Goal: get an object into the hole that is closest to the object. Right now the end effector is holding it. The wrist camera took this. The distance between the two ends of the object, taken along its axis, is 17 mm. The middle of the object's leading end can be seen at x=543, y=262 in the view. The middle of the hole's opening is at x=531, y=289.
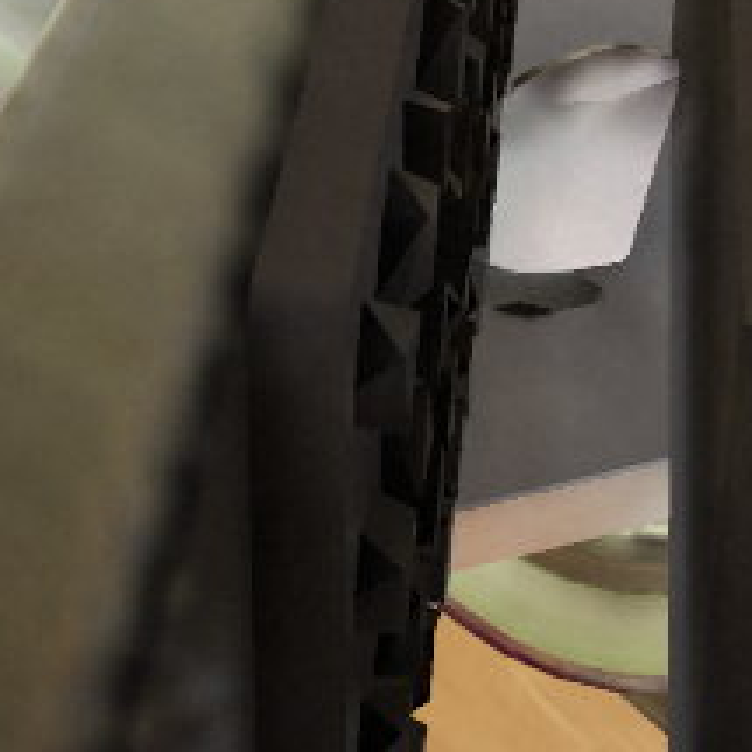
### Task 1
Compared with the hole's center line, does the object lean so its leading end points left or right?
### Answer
left
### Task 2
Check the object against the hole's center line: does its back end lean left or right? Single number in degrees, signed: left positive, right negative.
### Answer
-2
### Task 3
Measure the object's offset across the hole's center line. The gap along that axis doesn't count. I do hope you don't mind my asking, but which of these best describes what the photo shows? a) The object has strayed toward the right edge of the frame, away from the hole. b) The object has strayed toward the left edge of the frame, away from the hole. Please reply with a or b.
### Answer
b
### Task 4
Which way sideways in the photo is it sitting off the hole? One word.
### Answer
left
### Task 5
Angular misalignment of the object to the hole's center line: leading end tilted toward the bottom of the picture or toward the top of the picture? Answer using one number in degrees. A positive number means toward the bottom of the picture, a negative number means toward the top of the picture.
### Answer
13
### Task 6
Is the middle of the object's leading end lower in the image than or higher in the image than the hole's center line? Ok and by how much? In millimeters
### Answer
lower, 6.2 mm
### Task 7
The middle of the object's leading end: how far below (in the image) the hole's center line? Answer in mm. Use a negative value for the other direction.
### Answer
6.2
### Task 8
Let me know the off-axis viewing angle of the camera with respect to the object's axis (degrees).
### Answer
29°
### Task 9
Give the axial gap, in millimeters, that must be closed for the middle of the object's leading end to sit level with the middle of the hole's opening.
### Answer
Can't tell exactly from nearly end-on: probably 26 to 40 mm. A look from the side would help.
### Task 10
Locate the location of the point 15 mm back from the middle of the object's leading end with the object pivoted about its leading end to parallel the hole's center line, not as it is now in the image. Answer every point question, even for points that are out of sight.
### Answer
x=586, y=164
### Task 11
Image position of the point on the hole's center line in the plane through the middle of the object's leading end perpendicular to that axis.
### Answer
x=601, y=132
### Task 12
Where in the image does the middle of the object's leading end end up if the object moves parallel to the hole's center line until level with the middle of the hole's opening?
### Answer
x=484, y=395
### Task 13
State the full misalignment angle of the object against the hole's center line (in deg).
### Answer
14°
